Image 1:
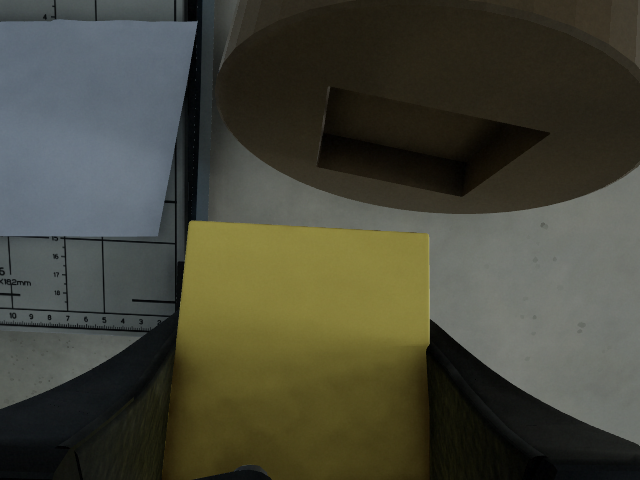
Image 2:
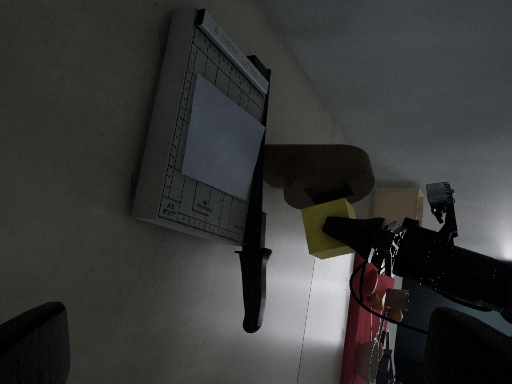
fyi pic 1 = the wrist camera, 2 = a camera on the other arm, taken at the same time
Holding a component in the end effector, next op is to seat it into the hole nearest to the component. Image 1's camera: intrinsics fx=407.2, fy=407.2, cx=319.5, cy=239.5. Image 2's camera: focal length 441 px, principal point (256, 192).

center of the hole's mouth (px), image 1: (409, 153)
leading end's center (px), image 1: (307, 245)
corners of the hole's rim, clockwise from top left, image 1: (327, 85), (551, 133), (461, 197), (316, 166)
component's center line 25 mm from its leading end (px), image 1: (303, 324)
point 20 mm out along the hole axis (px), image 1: (400, 209)
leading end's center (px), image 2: (328, 208)
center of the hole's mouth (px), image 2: (329, 191)
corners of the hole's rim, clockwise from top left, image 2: (303, 188), (344, 177), (354, 194), (315, 204)
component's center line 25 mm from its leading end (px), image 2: (331, 226)
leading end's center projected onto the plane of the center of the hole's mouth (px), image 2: (323, 184)
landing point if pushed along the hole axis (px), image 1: (329, 138)

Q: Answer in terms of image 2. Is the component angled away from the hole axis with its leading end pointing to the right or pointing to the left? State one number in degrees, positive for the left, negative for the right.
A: +1

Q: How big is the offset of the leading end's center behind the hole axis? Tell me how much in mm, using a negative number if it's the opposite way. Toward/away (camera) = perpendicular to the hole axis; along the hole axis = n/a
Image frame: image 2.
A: -26.8

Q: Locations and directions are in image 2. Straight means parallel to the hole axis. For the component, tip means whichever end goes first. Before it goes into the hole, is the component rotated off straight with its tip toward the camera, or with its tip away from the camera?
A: It's rotated with its tip toward the camera.

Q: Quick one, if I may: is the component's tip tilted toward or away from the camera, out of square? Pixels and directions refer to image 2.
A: Toward
